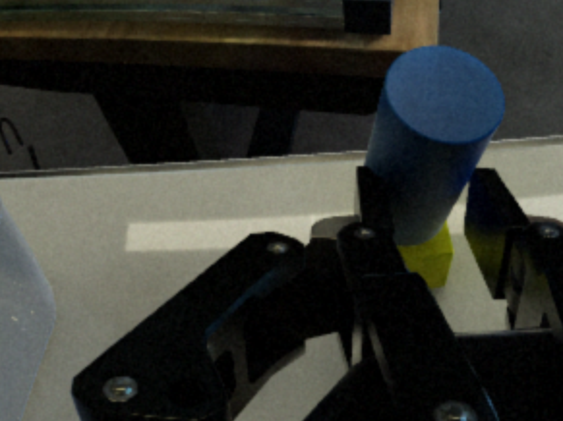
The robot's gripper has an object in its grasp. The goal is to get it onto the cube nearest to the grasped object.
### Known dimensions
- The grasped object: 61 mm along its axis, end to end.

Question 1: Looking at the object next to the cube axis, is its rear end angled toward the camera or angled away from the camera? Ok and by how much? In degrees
4.1 degrees toward
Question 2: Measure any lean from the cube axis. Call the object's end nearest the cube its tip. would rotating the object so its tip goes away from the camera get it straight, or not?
no
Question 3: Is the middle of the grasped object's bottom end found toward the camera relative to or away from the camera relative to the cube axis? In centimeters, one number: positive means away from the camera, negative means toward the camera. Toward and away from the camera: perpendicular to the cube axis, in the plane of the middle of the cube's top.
0.40
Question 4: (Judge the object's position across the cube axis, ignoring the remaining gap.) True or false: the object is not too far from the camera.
False
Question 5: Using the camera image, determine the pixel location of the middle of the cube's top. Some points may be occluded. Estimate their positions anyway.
(404, 221)
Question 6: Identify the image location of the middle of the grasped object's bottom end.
(402, 204)
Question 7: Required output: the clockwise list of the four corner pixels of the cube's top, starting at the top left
(355, 190), (437, 180), (455, 253), (367, 265)
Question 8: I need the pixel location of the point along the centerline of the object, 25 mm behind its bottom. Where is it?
(418, 166)
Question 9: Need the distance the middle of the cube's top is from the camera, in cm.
19.4 cm
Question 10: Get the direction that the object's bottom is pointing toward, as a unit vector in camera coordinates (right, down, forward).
[-0.13, 0.56, 0.82]
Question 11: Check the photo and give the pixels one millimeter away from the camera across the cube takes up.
2.6
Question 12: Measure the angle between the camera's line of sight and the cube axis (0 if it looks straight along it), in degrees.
29.7
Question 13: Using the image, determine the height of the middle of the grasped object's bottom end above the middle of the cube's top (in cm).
0.40
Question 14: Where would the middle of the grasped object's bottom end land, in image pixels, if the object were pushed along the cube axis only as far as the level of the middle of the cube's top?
(401, 210)
